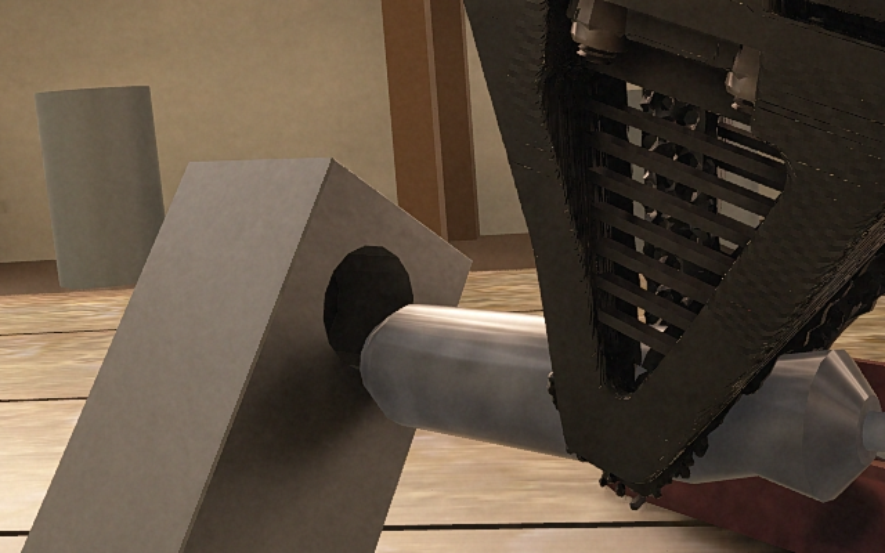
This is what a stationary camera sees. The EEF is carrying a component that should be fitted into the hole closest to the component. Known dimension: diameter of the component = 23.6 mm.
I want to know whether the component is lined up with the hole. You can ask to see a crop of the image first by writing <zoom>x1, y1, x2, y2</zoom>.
<zoom>280, 203, 630, 553</zoom>
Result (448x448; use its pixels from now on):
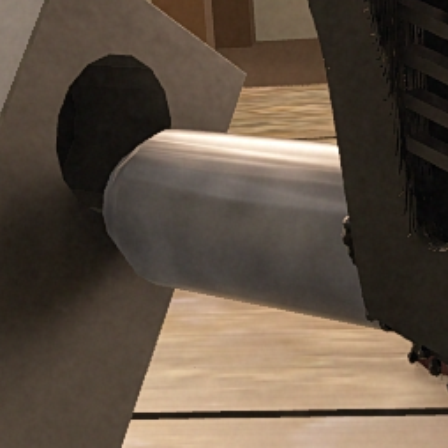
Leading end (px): [135, 201]
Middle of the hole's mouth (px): [116, 133]
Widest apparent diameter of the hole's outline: 161 px
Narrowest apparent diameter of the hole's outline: 114 px
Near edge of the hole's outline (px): [56, 124]
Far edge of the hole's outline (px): [170, 142]
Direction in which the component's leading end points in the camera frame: [-0.75, -0.05, 0.66]
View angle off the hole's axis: 44.4°
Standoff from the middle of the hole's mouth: 3.0 mm
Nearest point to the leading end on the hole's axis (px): [129, 135]
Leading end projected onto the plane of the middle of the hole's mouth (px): [121, 199]
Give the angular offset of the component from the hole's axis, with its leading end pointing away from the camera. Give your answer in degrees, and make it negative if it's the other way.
-0.2
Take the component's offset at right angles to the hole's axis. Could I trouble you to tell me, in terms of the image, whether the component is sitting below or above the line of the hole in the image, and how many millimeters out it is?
Below, 10.1 mm
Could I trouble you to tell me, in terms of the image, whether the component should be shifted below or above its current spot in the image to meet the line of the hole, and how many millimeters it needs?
Above, 10.1 mm
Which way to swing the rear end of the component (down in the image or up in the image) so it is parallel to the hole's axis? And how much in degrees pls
Down, 0.4°
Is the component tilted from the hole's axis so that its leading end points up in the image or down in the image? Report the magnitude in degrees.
Down, 0.4°
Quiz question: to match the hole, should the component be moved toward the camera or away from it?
Toward it
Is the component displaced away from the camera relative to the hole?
Yes
